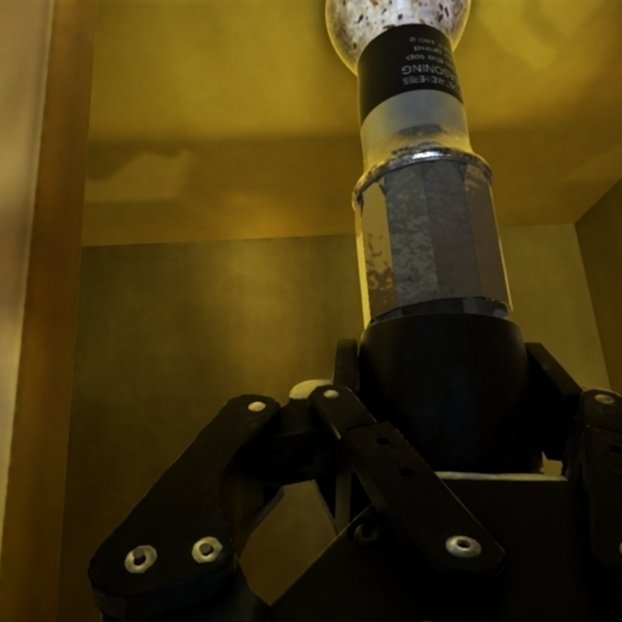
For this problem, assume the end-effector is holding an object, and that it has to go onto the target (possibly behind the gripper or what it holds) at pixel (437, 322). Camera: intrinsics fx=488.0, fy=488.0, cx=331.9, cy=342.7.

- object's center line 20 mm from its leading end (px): [440, 394]
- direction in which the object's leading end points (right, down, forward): [0.02, -0.97, 0.23]

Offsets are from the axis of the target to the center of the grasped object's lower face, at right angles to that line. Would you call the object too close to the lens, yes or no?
Yes

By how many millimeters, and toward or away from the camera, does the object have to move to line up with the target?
6.2 mm away from the camera.
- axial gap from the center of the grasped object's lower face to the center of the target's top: 5.8 mm

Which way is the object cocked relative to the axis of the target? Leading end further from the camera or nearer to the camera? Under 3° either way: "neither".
neither

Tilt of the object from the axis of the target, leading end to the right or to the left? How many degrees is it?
right, 6°
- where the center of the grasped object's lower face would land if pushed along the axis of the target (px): [436, 317]
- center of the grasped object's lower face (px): [438, 334]
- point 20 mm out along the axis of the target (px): [444, 379]
